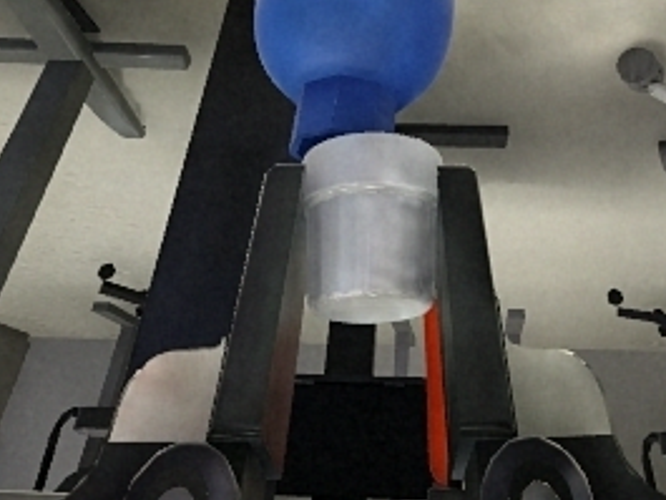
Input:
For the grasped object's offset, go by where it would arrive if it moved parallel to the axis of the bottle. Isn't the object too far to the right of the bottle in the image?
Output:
Yes
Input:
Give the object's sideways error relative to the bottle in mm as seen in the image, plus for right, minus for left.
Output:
+5.9 mm
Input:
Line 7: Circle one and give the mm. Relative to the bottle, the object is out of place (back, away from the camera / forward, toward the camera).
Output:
Forward, toward the camera, 4.9 mm
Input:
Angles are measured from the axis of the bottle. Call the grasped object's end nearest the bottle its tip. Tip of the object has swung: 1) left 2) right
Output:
1
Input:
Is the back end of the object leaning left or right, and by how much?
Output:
Right, 3°
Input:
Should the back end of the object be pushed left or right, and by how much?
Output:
Left, 3°
